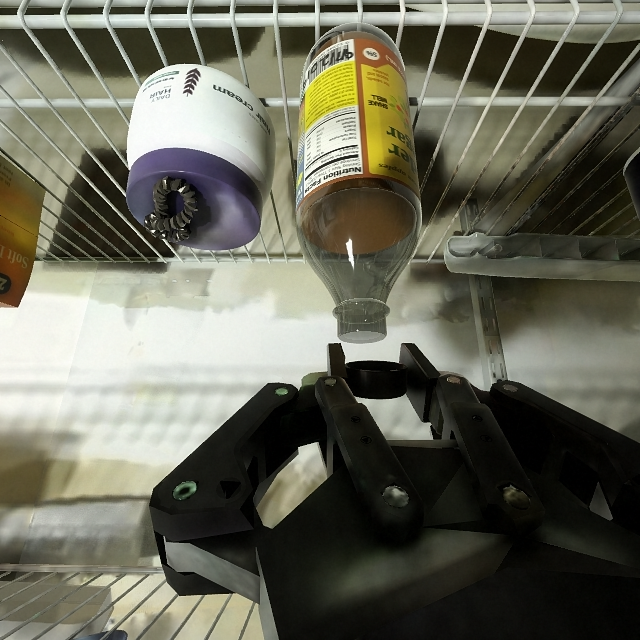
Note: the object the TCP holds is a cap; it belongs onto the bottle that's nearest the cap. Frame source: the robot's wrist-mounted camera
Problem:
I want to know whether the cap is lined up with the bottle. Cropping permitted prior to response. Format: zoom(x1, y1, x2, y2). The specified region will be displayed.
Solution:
zoom(320, 300, 440, 420)
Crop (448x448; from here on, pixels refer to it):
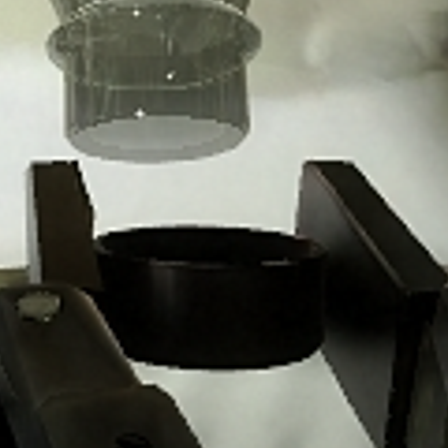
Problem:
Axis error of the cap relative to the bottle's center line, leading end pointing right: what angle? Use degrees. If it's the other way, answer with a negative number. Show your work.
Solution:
Leading end at (205, 243)
10 mm back along its center line: (204, 320)
If it were straight, that would be at (208, 322)
The difference has a component of 2.7 px left
At about 7.96 px/mm, that's 2.7 / 7.96 = 0.3 mm
Its back end leans asin(0.3 / 10) = 2° that way, so its leading end points right
=> 2
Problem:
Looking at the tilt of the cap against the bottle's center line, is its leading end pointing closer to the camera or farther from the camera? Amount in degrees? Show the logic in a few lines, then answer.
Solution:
If it were straight, the cap would be seen about 79° from end-on
It's seen about 100° from end-on
Its back end leans 100 - 79 = 21° farther from the camera, so its leading end points closer to the camera
=> Closer, 21°
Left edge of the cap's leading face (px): (87, 241)
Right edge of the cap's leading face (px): (325, 246)
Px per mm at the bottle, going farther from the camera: 2.1
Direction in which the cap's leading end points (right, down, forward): [0.00, -1.00, -0.04]
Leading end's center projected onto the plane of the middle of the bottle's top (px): (201, 139)
